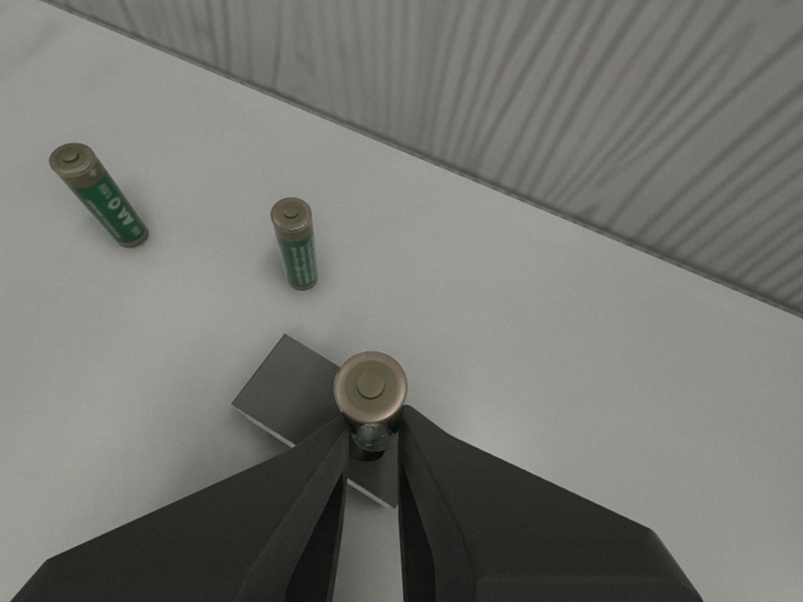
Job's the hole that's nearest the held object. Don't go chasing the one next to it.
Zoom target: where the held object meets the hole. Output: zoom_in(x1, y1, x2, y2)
zoom_in(310, 360, 430, 480)
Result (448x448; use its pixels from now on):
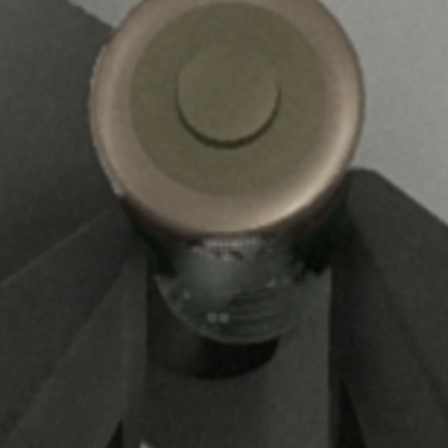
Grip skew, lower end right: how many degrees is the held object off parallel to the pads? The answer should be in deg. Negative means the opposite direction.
0
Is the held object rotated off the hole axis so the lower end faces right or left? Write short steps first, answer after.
Lower end at (243, 249)
50 mm back along its center line: (227, 91)
If it were straight, that would be at (308, 99)
The difference has a component of 80.8 px left
At about 19.86 px/mm, that's 80.8 / 19.86 = 4.1 mm
Its upper end leans asin(4.1 / 50) = 5° that way, so its lower end points right
Answer: Right
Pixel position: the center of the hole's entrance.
(213, 272)
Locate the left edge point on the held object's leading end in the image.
(153, 249)
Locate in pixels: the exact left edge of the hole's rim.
(111, 271)
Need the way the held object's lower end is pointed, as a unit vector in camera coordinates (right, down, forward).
[-0.04, 0.42, 0.91]
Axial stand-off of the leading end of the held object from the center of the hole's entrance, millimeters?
Hard to tell from nearly end-on: about 8 to 24 mm. A look from the side would settle it.
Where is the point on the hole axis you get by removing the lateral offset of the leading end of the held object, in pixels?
(221, 251)
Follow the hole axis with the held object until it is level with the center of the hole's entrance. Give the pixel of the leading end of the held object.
(234, 271)
